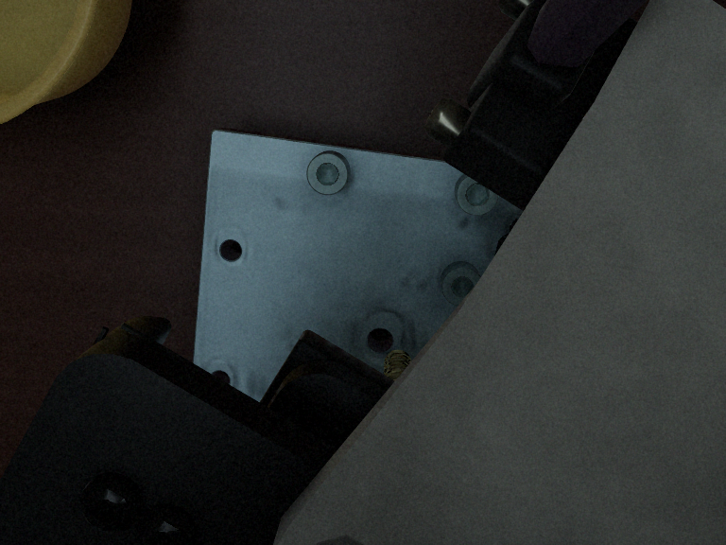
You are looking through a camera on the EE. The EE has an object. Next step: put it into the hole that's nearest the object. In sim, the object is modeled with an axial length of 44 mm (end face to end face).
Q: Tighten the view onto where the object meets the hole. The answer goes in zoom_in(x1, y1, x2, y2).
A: zoom_in(350, 280, 470, 400)
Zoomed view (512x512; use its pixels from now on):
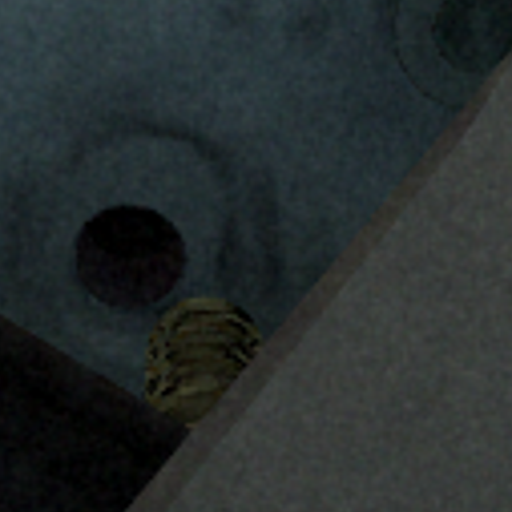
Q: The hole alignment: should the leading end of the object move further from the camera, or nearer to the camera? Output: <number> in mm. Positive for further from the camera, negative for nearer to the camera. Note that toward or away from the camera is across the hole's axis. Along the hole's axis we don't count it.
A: 4.4
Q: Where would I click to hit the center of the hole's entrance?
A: [128, 259]
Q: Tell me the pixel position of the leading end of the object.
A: [210, 343]
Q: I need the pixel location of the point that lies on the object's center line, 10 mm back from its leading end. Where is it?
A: [208, 397]
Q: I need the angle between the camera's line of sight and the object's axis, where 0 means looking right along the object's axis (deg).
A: 20
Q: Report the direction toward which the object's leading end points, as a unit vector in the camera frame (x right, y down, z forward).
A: [0.06, -0.23, 0.97]
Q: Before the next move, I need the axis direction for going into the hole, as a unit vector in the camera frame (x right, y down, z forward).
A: [0.05, -0.23, 0.97]
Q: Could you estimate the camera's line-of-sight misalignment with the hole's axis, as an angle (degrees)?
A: 19
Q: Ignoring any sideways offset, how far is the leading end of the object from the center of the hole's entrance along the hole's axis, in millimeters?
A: 29.2 mm
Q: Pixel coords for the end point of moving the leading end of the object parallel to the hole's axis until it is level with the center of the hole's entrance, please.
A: [211, 207]
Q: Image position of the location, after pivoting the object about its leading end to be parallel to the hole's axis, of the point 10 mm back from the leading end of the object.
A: [209, 398]
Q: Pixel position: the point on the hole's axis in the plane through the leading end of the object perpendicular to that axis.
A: [116, 401]
